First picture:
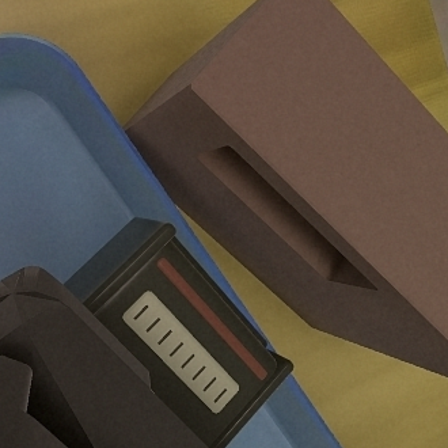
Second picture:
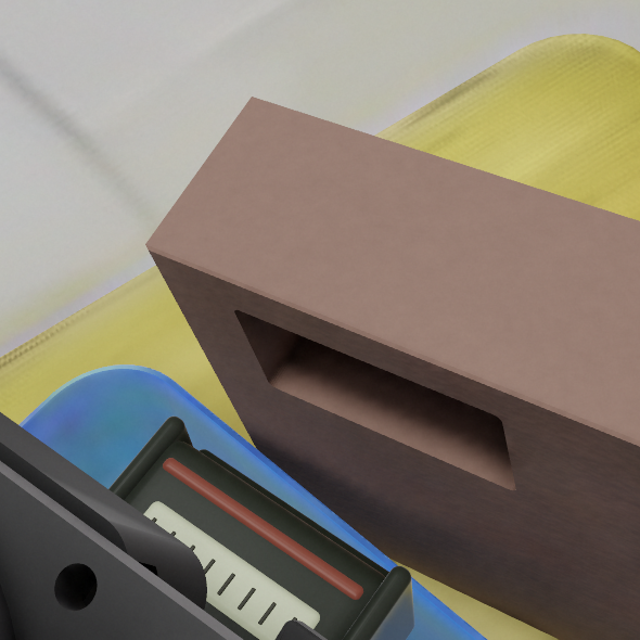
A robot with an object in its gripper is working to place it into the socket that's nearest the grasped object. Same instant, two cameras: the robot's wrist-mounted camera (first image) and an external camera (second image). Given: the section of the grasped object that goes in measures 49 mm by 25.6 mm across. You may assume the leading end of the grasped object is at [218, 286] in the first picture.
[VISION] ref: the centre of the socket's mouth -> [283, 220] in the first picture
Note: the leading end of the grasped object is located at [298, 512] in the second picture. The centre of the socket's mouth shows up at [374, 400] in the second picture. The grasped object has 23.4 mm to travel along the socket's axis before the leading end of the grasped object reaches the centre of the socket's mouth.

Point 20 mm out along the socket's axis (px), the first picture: [234, 281]
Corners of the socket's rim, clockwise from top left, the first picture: [194, 155], [228, 144], [380, 291], [326, 280]
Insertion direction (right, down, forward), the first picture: [0.62, -0.76, 0.22]
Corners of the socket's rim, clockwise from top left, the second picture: [232, 307], [501, 417], [516, 492], [270, 385]
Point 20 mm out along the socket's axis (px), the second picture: [317, 497]
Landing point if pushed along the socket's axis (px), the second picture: [365, 399]
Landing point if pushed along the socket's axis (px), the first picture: [276, 215]
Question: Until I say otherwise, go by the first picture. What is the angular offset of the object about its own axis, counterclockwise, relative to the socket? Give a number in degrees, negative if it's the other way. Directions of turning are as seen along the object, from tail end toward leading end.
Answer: -7
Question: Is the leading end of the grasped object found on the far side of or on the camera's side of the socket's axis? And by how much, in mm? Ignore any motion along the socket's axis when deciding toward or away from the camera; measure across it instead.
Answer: 0.5 mm to the far side
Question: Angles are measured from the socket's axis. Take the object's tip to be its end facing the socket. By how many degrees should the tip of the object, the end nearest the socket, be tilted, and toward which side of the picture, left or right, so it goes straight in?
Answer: 5° to the left
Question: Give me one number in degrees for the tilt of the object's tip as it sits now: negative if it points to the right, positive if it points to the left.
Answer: -5°
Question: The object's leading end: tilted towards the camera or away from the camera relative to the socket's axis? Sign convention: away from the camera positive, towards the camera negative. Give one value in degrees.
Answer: 4
